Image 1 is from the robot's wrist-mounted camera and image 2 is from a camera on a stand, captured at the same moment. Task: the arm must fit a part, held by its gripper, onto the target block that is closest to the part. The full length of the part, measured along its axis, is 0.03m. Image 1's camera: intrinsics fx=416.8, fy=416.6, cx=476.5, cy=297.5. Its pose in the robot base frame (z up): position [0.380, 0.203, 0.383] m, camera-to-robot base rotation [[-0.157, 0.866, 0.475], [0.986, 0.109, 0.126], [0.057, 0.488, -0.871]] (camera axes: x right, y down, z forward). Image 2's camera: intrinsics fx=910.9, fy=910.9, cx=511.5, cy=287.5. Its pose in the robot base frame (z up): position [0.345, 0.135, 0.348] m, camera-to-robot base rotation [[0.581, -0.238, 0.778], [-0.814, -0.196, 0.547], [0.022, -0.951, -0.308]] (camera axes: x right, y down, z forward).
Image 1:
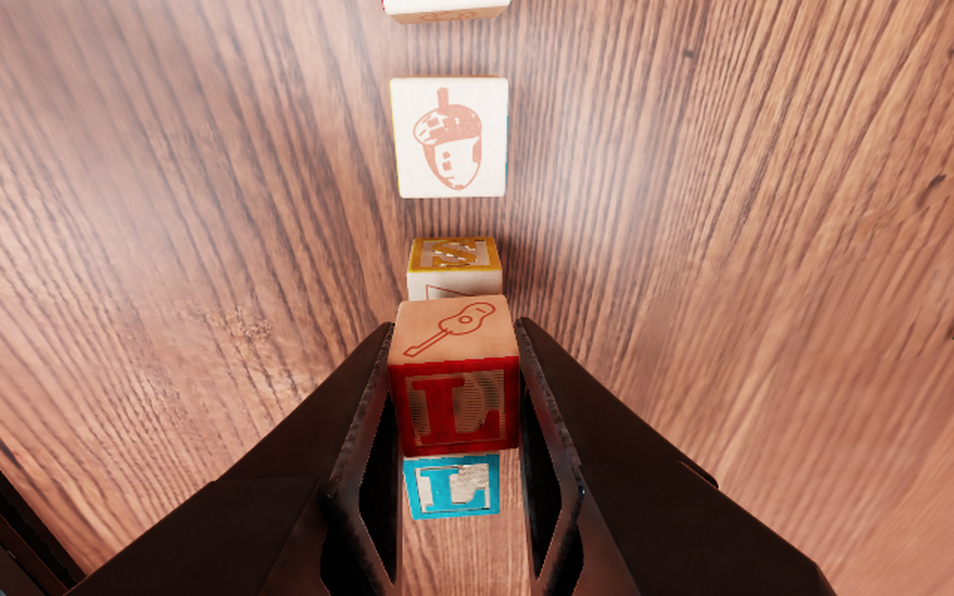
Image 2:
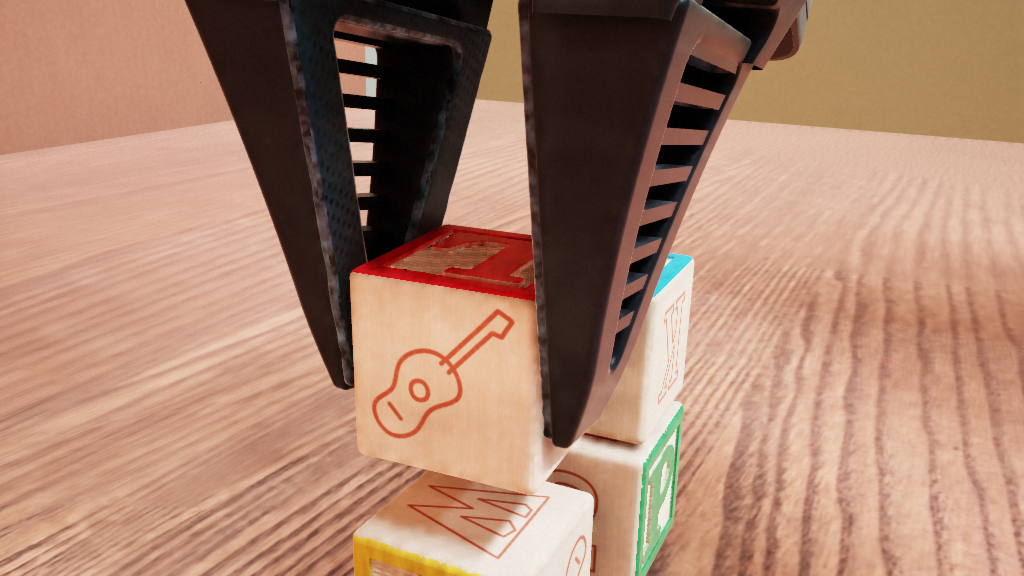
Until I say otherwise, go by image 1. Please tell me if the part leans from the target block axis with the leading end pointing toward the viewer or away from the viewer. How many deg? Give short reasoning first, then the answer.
If it were straight, the part would be seen about 35° from end-on
It's seen about 34° from end-on
Its back end leans 35 - 34 = 1° toward the viewer, so its leading end points away from the viewer
=> 1° away

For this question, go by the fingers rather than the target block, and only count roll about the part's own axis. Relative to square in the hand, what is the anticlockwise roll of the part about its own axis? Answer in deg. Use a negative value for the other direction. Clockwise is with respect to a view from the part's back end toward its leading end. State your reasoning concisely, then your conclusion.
Across its leading end, its midline runs from (406, 343) to (506, 336)
Square in the fingers, that would run from (405, 342) to (506, 338)
So it's rolled about 2° anticlockwise
=> 2

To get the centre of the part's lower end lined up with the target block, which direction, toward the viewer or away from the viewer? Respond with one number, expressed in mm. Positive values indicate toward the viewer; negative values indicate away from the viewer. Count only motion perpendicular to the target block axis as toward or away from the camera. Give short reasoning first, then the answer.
Image 1: leading end at (456, 340), target block at (456, 312)
Image 2: leading end at (484, 433), target block at (478, 510)
Let g be the gap along the axis, d the offset away from image 1's camera, and s the offset to the right in image 1
s ≈ -0.2 mm
In image 1 it looks 8.2 mm out along the axis: 0.52 g + 0.86 d = 8.2
In image 2 it looks 12.0 mm out along the axis: 0.85 g + 0.46 d + 0.25 s = 12.0
Solving: g = 13.4 mm, d = 1.4 mm
=> 1.4

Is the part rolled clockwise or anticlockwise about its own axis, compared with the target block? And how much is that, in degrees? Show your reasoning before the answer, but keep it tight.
Across its leading end, its midline runs from (406, 343) to (506, 336)
Matched to the target block, that would run from (405, 341) to (506, 338)
So it's rolled about 3° anticlockwise
=> 3° anticlockwise
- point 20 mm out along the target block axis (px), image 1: (456, 349)
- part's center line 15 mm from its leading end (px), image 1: (456, 371)
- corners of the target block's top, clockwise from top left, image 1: (405, 272), (503, 269), (500, 348), (413, 351)
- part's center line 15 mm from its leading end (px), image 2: (484, 347)
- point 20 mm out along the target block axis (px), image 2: (479, 398)
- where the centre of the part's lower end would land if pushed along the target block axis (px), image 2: (483, 506)
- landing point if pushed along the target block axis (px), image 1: (455, 316)

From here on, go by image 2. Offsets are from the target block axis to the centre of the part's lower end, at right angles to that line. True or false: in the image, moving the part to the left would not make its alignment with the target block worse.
True
